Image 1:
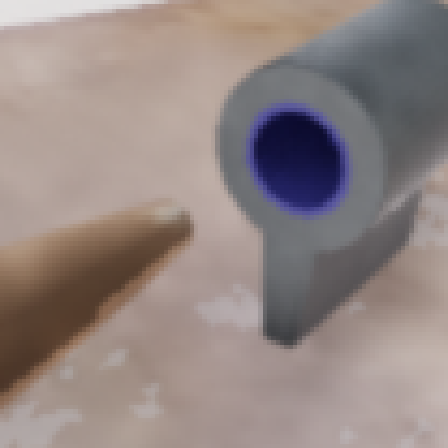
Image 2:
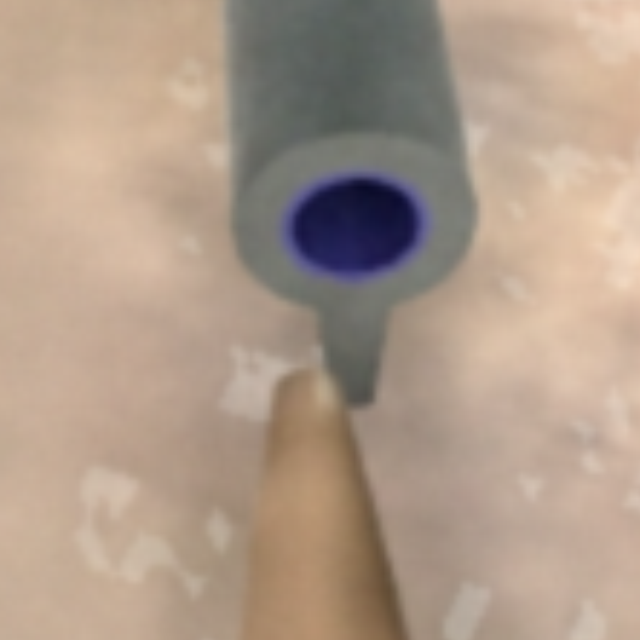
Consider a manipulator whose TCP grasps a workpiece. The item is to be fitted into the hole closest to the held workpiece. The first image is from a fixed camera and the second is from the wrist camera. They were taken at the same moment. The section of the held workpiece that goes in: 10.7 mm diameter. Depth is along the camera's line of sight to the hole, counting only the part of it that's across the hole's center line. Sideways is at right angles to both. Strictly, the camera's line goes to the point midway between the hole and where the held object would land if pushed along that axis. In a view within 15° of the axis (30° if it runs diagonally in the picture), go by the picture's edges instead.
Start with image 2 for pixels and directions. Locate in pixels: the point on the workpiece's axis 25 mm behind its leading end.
(320, 600)

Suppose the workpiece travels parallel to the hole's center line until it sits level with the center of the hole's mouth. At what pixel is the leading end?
(296, 253)

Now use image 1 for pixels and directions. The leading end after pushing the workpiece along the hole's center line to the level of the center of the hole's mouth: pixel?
(255, 171)

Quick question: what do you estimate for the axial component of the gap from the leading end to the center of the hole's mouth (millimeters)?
17.2 mm

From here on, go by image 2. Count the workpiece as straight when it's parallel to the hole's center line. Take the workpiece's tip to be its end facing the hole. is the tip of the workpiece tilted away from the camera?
yes

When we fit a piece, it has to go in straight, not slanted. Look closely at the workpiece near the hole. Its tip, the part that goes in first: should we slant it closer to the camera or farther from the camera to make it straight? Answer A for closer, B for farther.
A

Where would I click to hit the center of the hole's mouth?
(355, 227)

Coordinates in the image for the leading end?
(307, 383)

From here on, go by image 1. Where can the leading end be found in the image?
(176, 222)

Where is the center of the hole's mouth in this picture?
(297, 160)

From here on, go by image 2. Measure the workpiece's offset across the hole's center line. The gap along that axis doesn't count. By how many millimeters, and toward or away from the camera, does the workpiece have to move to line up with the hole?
2.7 mm toward the camera.

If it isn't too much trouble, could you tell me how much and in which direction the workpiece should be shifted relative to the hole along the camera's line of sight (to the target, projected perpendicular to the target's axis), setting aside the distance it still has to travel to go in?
2.7 mm toward the camera

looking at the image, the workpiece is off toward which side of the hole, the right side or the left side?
the left side

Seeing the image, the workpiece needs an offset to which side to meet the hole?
The right

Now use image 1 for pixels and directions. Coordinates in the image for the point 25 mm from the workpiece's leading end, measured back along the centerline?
(28, 304)
